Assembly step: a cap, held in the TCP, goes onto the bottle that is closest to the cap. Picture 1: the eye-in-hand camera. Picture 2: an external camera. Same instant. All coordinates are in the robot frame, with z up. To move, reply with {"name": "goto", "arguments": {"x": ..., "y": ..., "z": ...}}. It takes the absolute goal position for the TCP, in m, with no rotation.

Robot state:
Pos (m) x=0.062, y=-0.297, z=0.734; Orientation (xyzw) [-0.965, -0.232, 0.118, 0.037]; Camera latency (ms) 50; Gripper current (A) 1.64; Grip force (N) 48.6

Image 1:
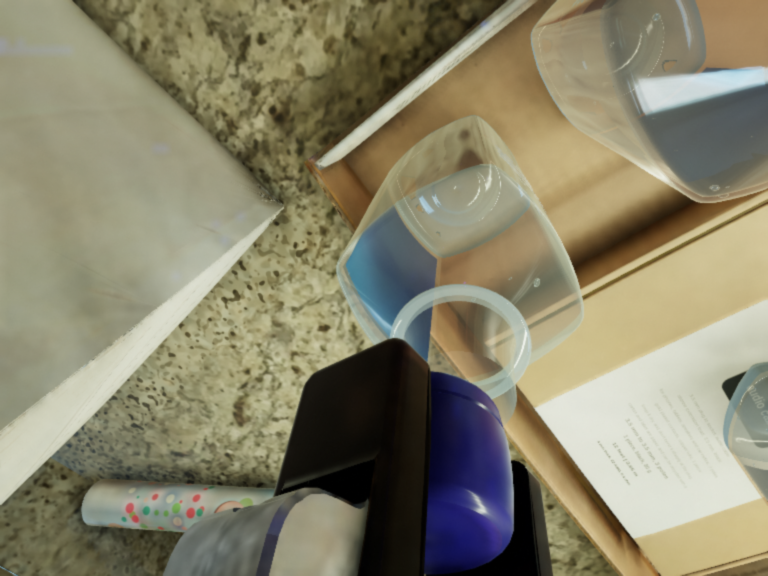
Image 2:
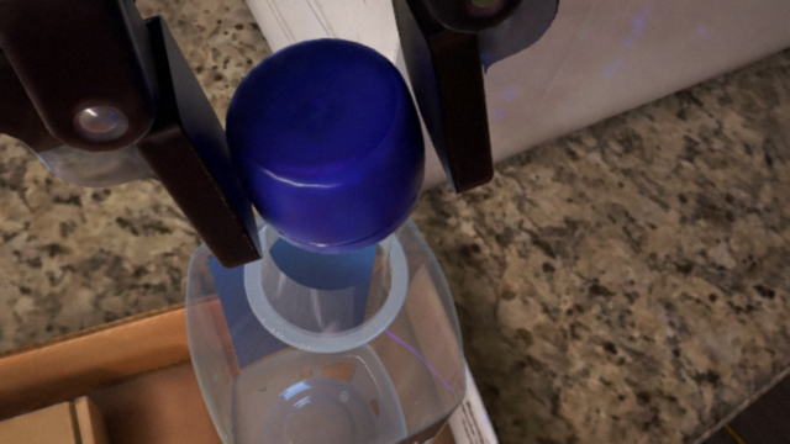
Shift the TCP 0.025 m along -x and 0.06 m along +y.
{"name": "goto", "arguments": {"x": 0.037, "y": -0.237, "z": 0.734}}

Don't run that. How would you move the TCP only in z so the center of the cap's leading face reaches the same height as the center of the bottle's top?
{"name": "goto", "arguments": {"x": 0.062, "y": -0.297, "z": 0.727}}
